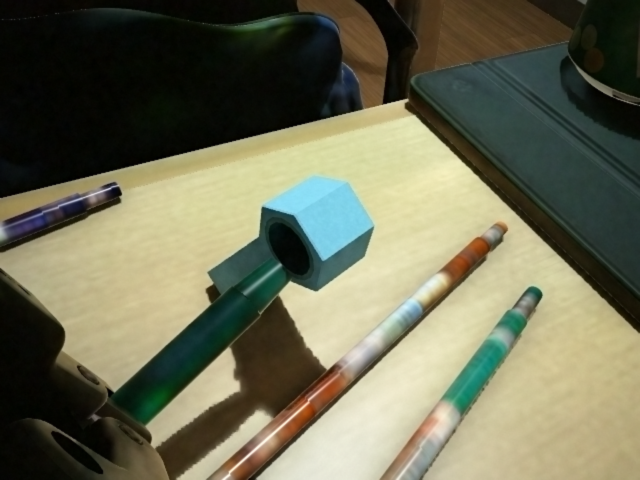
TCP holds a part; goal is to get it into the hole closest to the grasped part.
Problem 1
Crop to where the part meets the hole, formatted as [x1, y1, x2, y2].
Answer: [130, 190, 360, 420]
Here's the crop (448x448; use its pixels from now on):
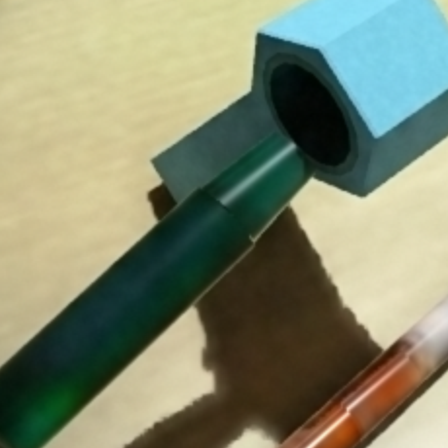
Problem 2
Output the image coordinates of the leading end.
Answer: (294, 152)
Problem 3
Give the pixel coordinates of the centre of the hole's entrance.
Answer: (308, 115)
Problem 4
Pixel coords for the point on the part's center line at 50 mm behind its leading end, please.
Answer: (25, 402)
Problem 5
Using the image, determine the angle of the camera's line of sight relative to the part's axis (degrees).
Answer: 77.8°
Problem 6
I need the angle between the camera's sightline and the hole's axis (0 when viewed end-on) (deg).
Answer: 61.2°
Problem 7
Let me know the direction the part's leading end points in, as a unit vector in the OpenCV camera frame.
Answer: [0.70, -0.65, 0.29]
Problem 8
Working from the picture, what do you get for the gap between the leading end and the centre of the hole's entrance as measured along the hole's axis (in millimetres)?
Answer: 3 mm
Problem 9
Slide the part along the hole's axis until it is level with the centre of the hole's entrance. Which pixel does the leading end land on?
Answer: (307, 143)
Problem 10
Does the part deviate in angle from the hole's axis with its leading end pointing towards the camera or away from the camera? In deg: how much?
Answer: Towards, 14.7°
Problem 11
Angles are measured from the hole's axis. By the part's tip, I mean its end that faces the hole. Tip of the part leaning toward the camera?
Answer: Yes
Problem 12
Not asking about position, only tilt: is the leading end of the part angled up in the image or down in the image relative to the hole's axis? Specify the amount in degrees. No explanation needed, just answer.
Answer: Up, 9.1°
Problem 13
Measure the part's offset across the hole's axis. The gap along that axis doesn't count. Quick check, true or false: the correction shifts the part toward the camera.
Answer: True
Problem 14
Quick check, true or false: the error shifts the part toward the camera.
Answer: False
